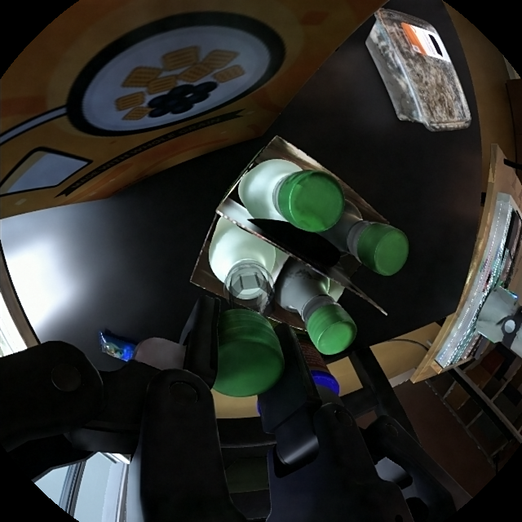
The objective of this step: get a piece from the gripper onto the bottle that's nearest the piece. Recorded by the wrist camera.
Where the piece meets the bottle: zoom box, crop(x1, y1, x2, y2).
crop(150, 280, 310, 440)
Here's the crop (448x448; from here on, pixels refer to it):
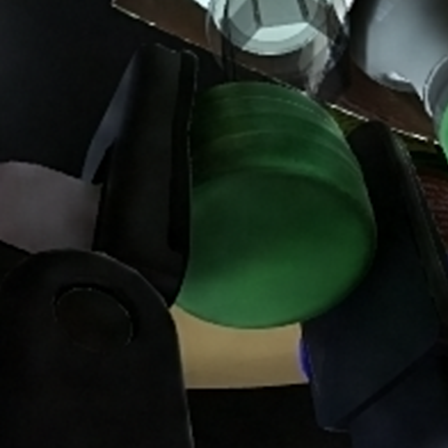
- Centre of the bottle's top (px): (288, 72)
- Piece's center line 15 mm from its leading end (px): (261, 245)
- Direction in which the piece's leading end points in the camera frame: [-0.19, -0.27, 0.94]
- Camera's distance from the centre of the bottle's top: 9.6 cm
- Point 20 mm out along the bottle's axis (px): (306, 153)
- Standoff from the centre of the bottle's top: 21.1 mm
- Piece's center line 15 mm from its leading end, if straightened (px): (255, 252)
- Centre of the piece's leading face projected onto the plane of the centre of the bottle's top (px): (238, 77)
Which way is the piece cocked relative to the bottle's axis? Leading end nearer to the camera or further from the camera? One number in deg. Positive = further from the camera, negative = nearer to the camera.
4
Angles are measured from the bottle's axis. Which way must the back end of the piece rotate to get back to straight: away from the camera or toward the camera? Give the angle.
Away from the camera, 4°
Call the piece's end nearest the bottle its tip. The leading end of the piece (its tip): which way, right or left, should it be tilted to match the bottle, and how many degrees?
Right, 3°
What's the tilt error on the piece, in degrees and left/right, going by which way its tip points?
3° left
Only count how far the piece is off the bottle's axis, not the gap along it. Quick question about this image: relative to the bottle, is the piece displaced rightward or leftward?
It's displaced leftward.
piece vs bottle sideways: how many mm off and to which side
7.8 mm, left
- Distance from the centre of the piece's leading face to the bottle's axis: 7.8 mm
